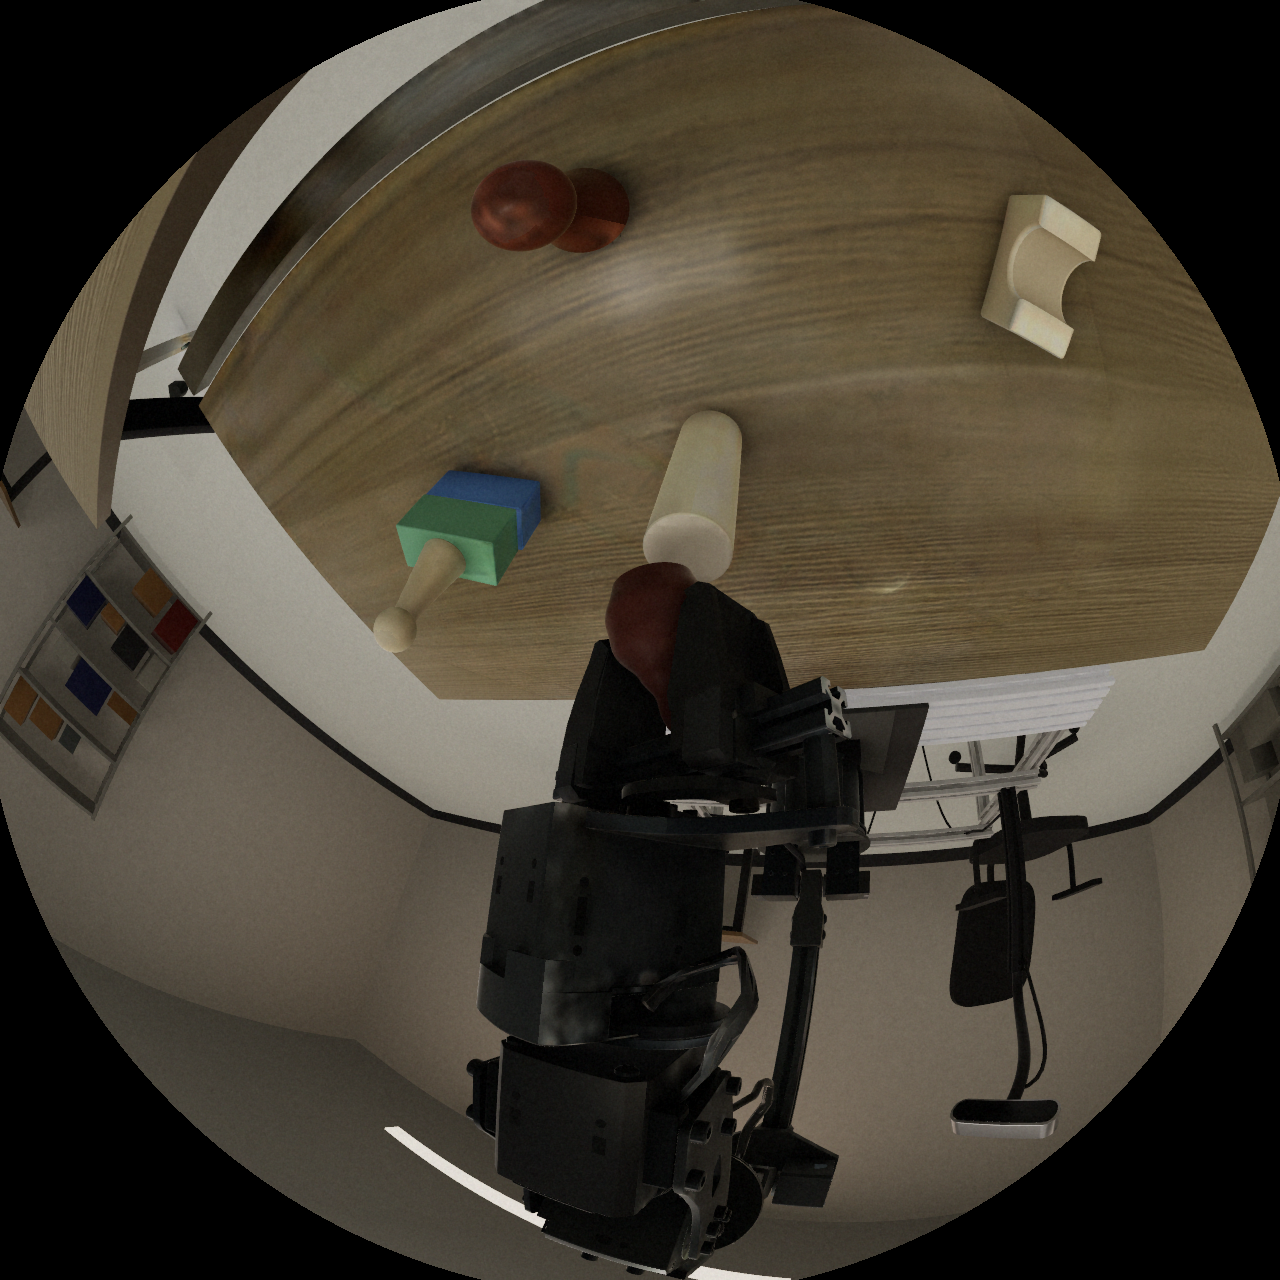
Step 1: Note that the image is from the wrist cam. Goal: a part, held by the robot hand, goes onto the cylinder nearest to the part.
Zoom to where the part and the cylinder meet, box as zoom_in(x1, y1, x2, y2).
zoom_in(540, 430, 830, 720)
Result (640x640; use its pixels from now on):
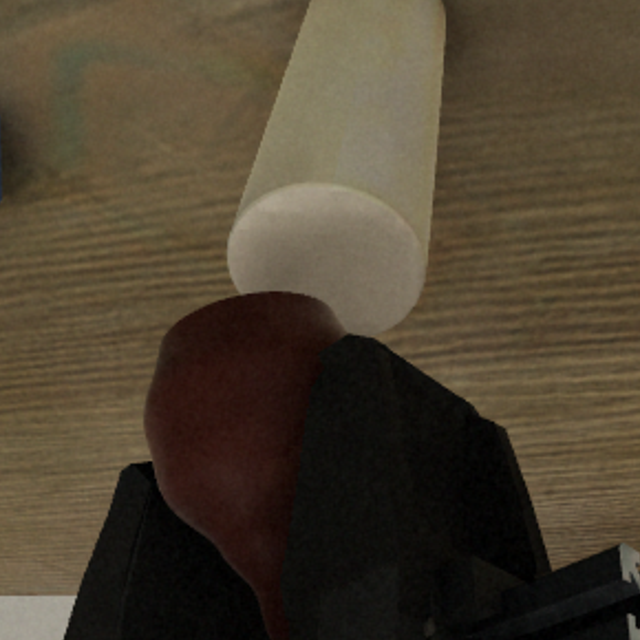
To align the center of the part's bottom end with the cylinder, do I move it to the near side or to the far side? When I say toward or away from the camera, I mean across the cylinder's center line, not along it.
Near side
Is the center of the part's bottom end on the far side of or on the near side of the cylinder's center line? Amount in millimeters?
Far side, 4.2 mm
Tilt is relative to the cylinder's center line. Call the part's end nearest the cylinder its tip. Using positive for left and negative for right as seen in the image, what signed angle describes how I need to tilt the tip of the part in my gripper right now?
-23.0°
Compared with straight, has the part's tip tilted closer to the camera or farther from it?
Closer to the camera.
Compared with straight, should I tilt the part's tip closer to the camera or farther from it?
Farther from the camera.
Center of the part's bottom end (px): [249, 341]
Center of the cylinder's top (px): [324, 270]
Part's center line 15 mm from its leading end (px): [269, 438]
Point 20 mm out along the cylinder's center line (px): [304, 365]
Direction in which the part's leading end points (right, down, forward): [-0.16, -0.91, 0.37]
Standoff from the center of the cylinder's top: 13.8 mm
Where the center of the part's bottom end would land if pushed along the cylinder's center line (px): [266, 278]
